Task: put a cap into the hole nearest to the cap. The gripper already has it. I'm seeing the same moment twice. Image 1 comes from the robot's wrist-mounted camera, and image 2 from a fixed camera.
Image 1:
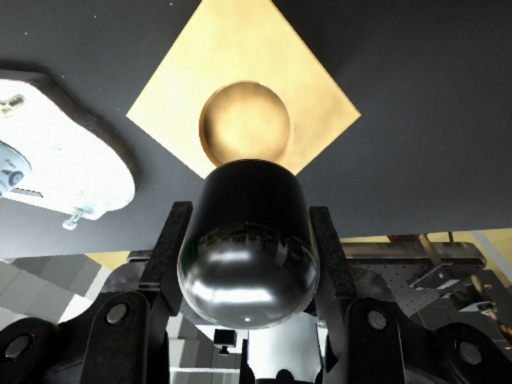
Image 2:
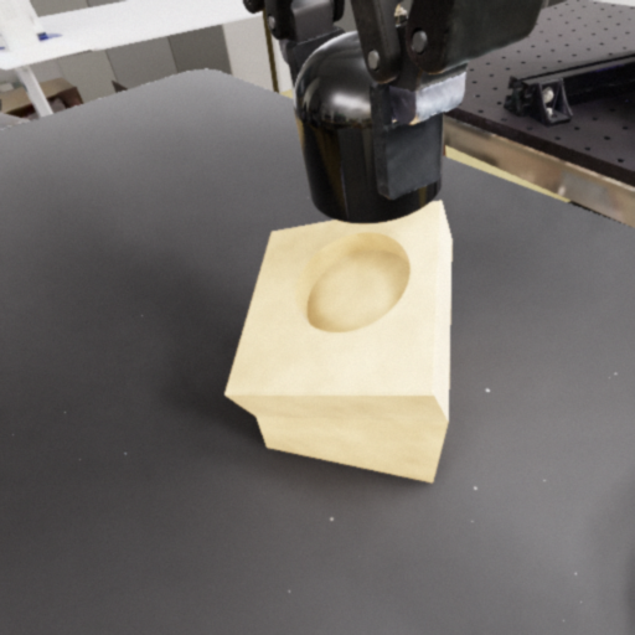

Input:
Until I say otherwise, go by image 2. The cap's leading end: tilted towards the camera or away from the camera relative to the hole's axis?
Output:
Towards
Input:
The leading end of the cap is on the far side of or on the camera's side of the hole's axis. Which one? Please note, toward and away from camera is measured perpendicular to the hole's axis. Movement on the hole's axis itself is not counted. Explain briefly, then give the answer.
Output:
Leading end at x=375, y=183, hole at x=349, y=279
Gap along the axis ≈ 30.8 mm
Pushed straight in, it lands at x=395, y=233
Its miss has a component of 19.7 px away from the camera
Scale that way ≈ 1.59 px/mm
Offset = 19.7 / 1.59 = 12.4 mm
Answer: Far side
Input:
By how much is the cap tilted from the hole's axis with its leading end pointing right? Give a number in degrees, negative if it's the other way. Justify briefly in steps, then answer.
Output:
Leading end at x=375, y=183
30 mm back along its center line: x=368, y=109
If it were straight, that would be at x=349, y=120
The difference has a component of 22.3 px right
At about 2.92 px/mm, that's 22.3 / 2.92 = 7.6 mm
Its rear end leans asin(7.6 / 30) = 15° that way, so its leading end points left
Answer: -15
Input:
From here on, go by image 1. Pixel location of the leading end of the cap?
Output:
x=251, y=204
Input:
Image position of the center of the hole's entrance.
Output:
x=246, y=133
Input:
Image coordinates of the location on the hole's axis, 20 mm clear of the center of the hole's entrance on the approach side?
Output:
x=244, y=140
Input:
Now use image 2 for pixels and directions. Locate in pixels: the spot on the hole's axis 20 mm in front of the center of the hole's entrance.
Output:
x=333, y=251
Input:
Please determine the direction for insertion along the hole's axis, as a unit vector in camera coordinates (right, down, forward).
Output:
[0.40, 0.52, 0.76]
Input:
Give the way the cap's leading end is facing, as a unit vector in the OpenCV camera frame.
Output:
[0.18, 0.65, 0.73]
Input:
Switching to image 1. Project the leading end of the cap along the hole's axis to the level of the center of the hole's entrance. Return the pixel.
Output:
x=252, y=181
